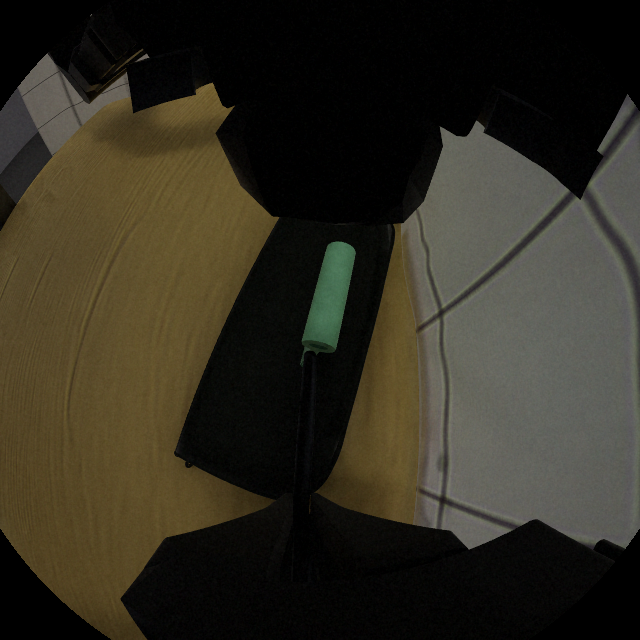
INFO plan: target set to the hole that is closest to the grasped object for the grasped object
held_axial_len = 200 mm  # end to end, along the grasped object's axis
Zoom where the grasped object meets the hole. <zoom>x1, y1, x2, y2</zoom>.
<zoom>240, 300, 360, 420</zoom>
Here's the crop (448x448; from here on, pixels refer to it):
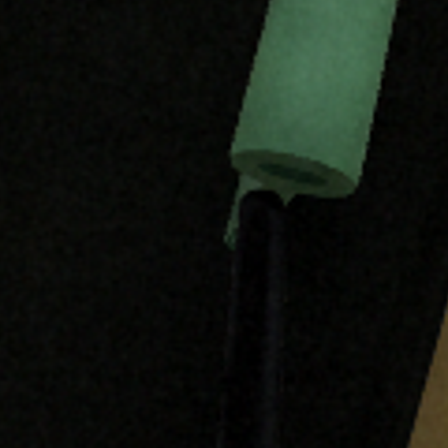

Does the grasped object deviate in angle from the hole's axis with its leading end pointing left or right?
Left

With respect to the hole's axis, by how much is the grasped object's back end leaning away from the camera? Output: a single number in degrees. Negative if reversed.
16.4

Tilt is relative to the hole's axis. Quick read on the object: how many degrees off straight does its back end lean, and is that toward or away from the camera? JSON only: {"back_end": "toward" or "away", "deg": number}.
{"back_end": "away", "deg": 16.4}
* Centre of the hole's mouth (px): (292, 174)
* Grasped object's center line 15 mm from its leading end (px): (252, 338)
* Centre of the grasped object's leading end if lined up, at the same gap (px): (286, 200)
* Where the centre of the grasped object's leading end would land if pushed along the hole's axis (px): (269, 162)
